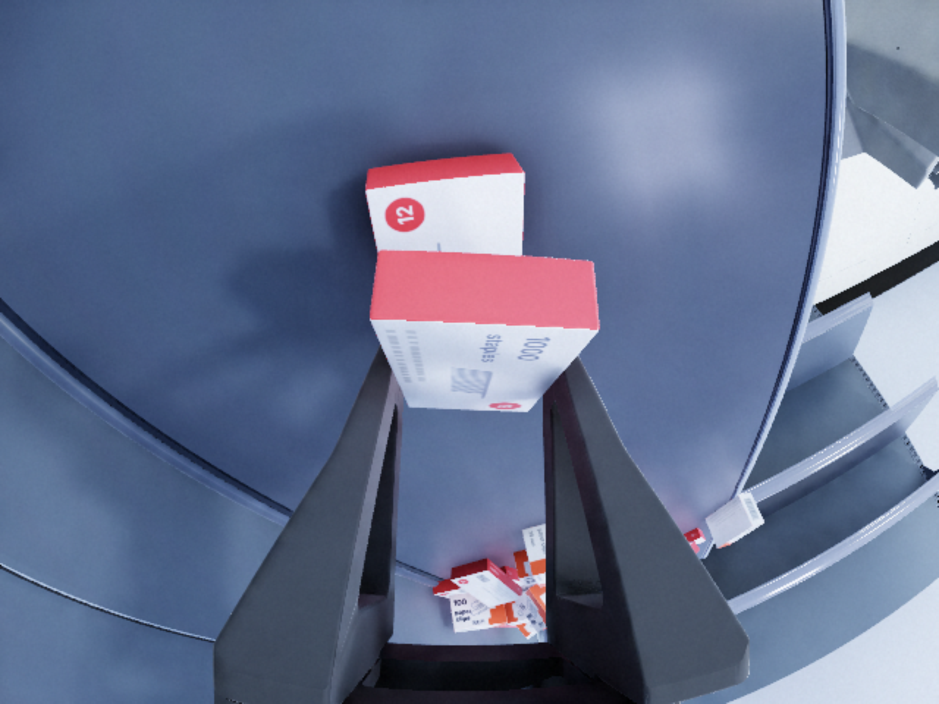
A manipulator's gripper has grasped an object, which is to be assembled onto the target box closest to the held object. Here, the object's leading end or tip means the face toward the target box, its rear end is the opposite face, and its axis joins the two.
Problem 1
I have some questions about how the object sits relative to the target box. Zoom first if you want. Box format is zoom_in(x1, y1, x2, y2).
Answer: zoom_in(120, 0, 600, 480)
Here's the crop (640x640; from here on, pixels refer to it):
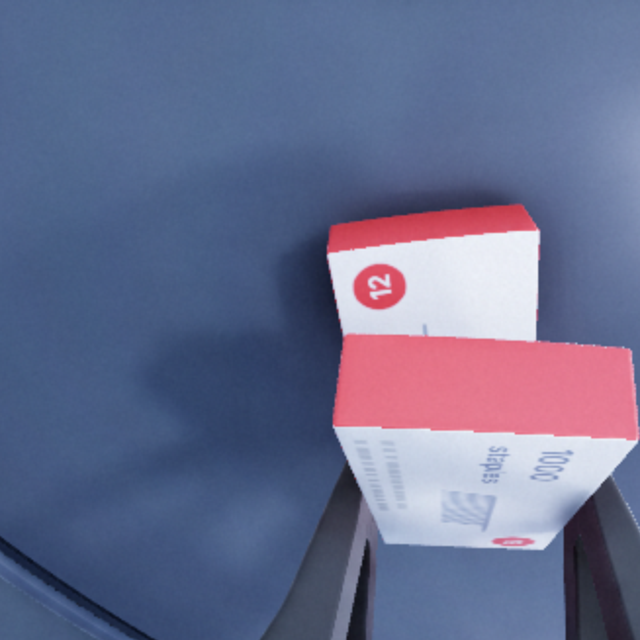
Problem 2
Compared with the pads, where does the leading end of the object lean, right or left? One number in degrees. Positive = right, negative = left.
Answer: 2
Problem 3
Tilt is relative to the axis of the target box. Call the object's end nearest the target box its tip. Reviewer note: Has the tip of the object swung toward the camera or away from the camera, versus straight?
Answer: The tip has swung 24° toward the camera.
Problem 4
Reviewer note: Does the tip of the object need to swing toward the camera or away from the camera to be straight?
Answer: The tip needs to swing 24° away from the camera.
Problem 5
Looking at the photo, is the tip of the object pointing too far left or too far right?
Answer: It's pointing too far right.
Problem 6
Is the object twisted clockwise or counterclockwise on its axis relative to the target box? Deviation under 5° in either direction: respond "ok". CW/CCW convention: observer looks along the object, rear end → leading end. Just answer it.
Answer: ok
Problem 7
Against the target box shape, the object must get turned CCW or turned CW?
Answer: CCW
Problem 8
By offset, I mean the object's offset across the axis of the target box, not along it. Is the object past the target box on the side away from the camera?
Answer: No
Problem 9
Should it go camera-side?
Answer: No.
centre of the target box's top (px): [446, 393]
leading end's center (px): [474, 438]
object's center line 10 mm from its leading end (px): [473, 492]
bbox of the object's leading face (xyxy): [344, 331, 631, 495]
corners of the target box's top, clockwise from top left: [323, 251], [542, 227], [530, 492], [380, 513]
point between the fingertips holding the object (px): [472, 461]
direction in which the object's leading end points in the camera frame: [0.03, -0.95, 0.32]
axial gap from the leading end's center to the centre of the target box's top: 1.72 cm
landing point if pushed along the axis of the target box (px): [461, 379]
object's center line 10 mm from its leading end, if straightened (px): [484, 479]
